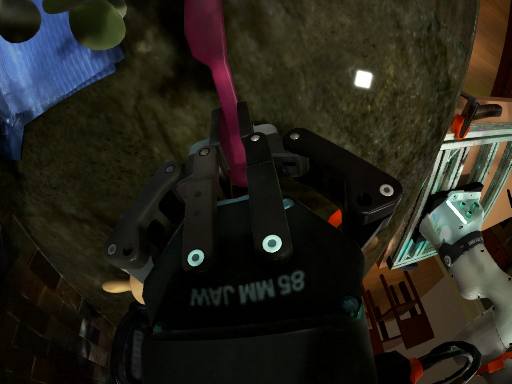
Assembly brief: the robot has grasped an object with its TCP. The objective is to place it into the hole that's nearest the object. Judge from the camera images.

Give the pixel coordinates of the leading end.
(247, 186)
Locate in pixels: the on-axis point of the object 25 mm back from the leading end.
(240, 160)
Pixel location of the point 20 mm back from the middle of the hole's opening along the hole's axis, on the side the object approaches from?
(230, 169)
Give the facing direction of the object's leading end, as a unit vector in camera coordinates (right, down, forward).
[0.16, 0.74, 0.65]
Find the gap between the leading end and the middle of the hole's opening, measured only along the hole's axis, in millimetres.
4
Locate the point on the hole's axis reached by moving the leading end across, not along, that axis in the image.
(234, 186)
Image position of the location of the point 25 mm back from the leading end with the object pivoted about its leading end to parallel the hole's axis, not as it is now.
(241, 160)
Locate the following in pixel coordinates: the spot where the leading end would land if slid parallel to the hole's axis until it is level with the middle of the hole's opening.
(247, 189)
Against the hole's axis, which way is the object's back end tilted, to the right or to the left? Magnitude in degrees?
1° left
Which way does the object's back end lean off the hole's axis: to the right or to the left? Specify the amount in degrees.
1° left
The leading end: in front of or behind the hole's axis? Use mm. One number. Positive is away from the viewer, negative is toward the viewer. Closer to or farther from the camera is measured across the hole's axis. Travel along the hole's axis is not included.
-4
